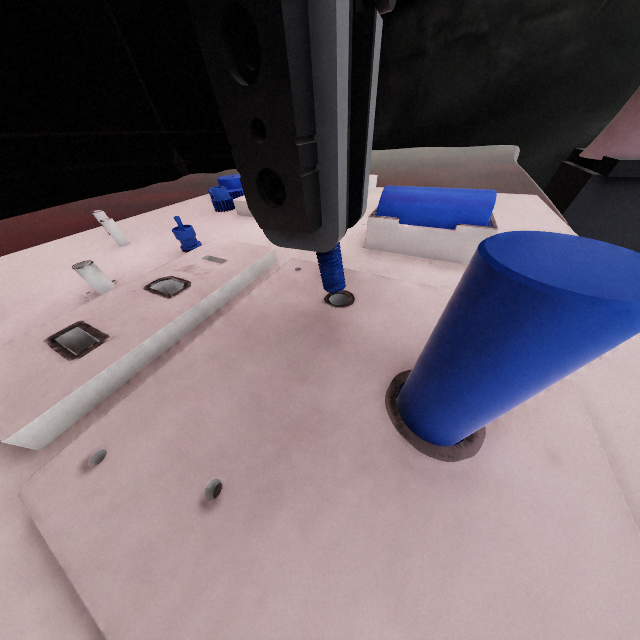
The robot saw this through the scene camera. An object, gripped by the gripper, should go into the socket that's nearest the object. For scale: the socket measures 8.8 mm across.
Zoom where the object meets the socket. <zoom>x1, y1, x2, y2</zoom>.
<zoom>280, 240, 400, 360</zoom>
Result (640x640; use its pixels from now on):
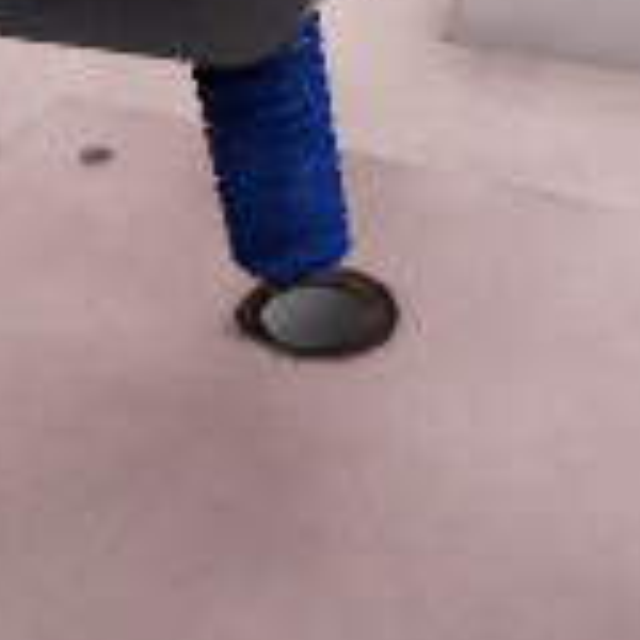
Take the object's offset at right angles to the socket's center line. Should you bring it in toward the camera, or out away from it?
Out away from it
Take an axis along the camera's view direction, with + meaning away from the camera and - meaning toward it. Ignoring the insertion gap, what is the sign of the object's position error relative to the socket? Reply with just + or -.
-
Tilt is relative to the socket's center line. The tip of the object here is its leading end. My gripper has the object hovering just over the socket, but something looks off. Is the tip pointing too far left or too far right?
Too far right.
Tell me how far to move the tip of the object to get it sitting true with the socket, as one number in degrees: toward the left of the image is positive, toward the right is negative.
9°
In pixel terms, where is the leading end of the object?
(291, 251)
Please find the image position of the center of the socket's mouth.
(317, 312)
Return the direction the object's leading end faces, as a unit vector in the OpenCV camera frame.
[0.20, 0.75, 0.63]
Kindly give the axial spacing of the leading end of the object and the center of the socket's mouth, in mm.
10.1 mm
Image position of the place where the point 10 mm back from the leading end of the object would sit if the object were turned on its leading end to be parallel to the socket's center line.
(292, 116)
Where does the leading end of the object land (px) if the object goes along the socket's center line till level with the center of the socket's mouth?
(290, 363)
